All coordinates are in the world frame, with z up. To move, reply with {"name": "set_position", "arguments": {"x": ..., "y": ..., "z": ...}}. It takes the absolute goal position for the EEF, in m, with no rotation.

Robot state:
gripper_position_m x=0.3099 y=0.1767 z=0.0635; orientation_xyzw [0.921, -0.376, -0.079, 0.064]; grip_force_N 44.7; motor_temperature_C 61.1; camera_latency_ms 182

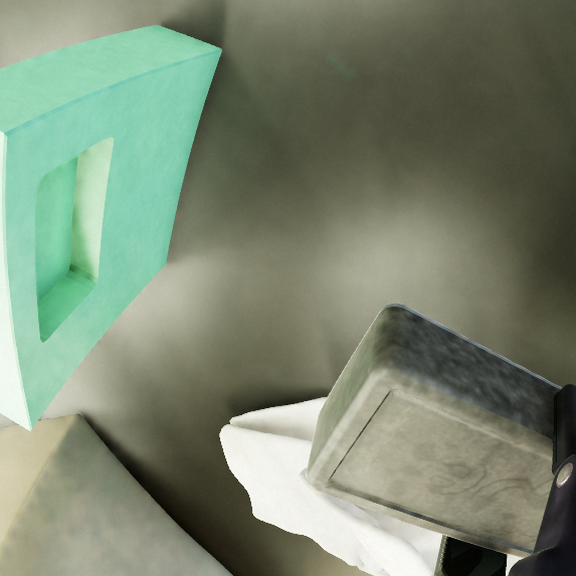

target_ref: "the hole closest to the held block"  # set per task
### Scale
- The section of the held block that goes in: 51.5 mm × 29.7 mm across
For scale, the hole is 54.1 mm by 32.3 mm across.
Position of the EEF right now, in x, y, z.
x=0.3099 y=0.1767 z=0.0635

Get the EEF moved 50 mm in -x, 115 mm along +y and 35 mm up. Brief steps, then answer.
Now at x=0.3099 y=0.1767 z=0.0635
Move by x=-0.0500 y=0.1150 z=0.0350
x: 0.3099 - 0.0500 = 0.2599
y: 0.1767 + 0.1150 = 0.2917
z: 0.0635 + 0.0350 = 0.0985
=> {"name": "set_position", "arguments": {"x": 0.2599, "y": 0.2917, "z": 0.0985}}
